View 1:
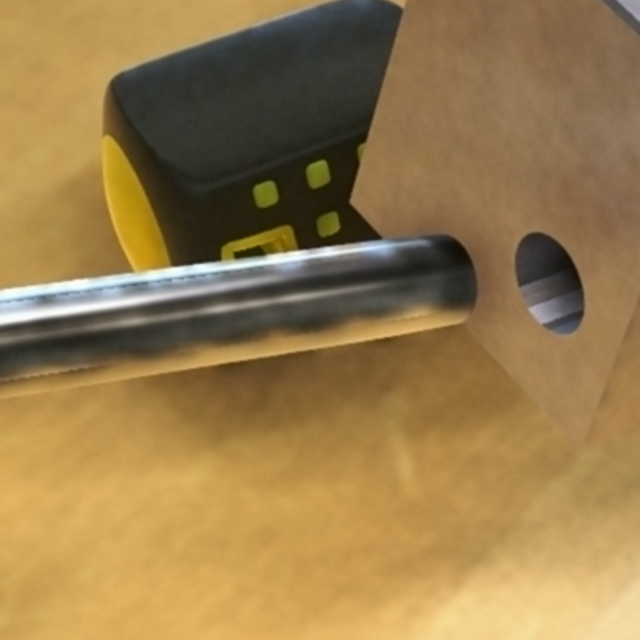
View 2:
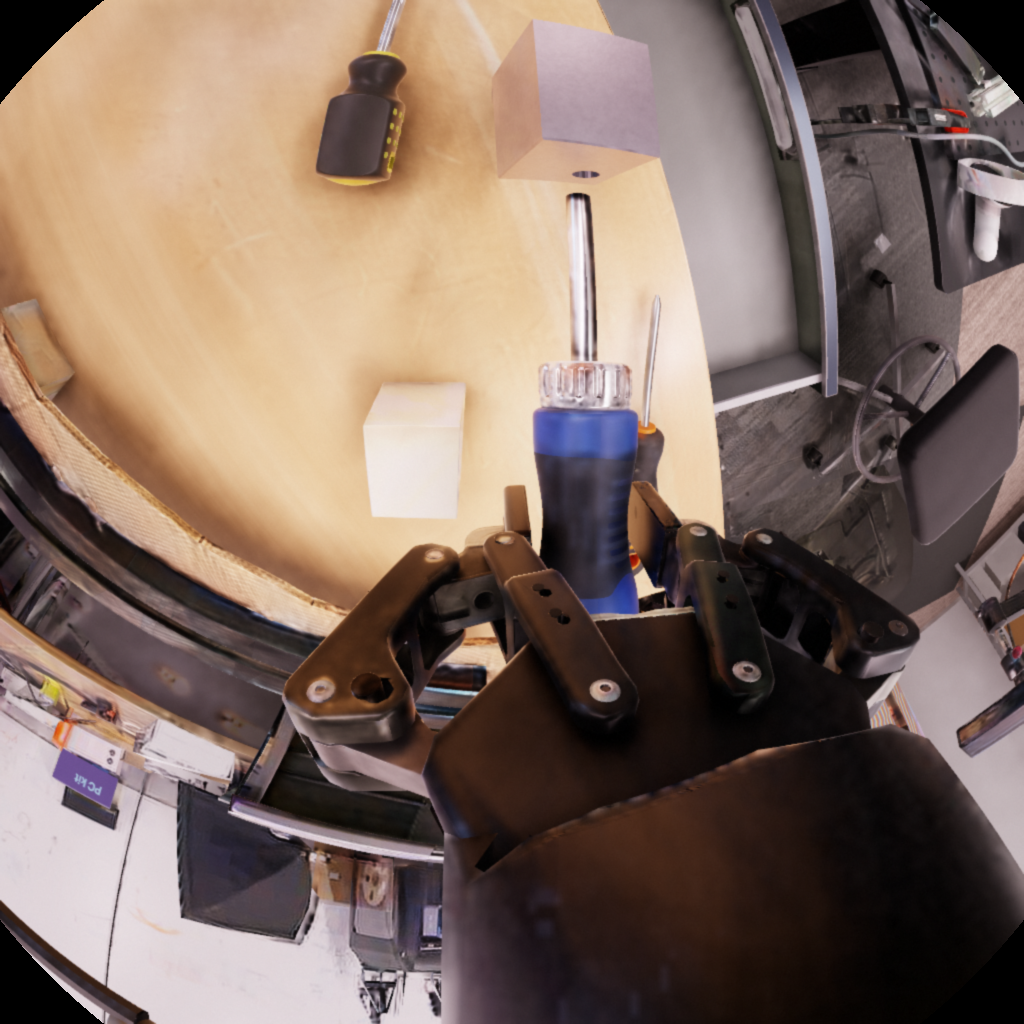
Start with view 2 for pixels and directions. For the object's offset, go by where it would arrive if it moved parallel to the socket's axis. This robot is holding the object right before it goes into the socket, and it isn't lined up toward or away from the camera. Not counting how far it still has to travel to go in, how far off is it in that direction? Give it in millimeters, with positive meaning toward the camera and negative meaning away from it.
+2.2 mm

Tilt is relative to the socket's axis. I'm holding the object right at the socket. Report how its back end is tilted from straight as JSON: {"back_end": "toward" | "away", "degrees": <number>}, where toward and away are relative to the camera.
{"back_end": "toward", "degrees": 11}

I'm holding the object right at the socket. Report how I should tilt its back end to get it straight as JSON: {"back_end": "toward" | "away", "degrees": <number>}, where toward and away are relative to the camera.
{"back_end": "away", "degrees": 11}

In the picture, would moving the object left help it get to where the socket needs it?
No

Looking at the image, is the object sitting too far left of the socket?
Yes

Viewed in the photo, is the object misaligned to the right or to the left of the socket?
Left
